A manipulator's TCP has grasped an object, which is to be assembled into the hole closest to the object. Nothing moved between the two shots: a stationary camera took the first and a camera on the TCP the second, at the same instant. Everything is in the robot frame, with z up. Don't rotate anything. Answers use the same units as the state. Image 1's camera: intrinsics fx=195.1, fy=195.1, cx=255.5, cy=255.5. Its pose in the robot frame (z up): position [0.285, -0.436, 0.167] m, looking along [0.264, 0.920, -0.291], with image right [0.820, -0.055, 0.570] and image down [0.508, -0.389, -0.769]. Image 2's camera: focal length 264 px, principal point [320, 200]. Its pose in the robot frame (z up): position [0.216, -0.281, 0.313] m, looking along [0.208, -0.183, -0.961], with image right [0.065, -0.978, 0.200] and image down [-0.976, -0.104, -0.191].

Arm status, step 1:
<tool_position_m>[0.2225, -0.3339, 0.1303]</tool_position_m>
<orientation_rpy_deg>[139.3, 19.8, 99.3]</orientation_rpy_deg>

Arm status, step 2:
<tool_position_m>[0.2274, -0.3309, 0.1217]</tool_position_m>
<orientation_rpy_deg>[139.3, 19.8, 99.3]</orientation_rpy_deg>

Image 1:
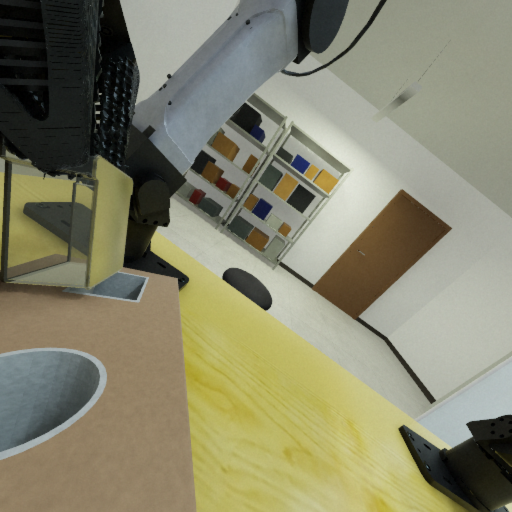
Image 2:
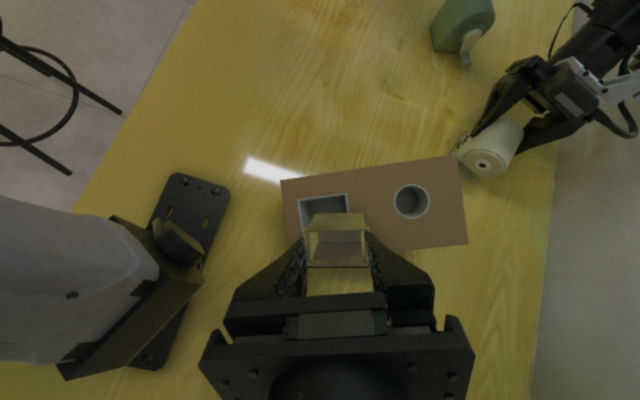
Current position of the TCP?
[0.2274, -0.3309, 0.1217]
